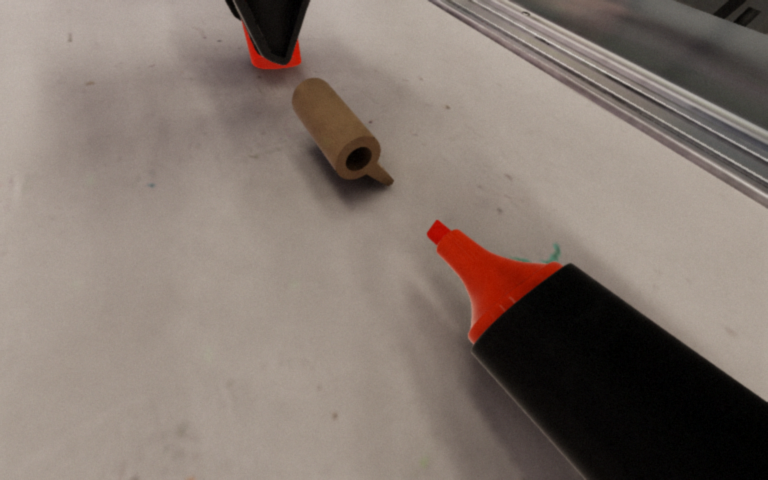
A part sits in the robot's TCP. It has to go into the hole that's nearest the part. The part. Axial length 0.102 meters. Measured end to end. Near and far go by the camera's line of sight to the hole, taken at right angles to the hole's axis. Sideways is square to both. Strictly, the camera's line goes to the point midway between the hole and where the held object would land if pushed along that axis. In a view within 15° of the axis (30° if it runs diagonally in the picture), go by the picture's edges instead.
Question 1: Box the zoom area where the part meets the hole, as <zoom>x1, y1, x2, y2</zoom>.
<zoom>300, 60, 580, 340</zoom>
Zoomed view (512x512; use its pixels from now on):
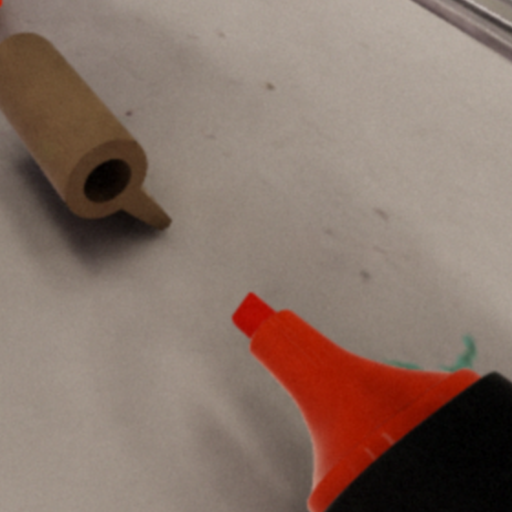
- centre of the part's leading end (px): (238, 303)
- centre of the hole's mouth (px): (107, 181)
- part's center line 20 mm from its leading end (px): (349, 400)
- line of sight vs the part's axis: 60 degrees
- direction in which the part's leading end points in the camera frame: [-0.54, -0.60, 0.58]
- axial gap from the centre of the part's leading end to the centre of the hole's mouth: 32.5 mm
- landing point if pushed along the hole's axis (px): (125, 166)
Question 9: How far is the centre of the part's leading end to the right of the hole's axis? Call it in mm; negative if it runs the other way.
+4.0
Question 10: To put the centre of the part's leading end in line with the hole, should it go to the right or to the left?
left
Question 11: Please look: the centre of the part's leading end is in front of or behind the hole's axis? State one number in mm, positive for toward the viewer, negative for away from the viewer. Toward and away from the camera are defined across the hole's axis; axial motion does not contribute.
0.0
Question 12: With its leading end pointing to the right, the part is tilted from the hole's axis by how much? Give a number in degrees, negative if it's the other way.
-8
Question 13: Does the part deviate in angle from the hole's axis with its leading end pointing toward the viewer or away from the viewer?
away
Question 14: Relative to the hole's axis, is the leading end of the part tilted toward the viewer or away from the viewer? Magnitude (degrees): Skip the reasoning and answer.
11 degrees away
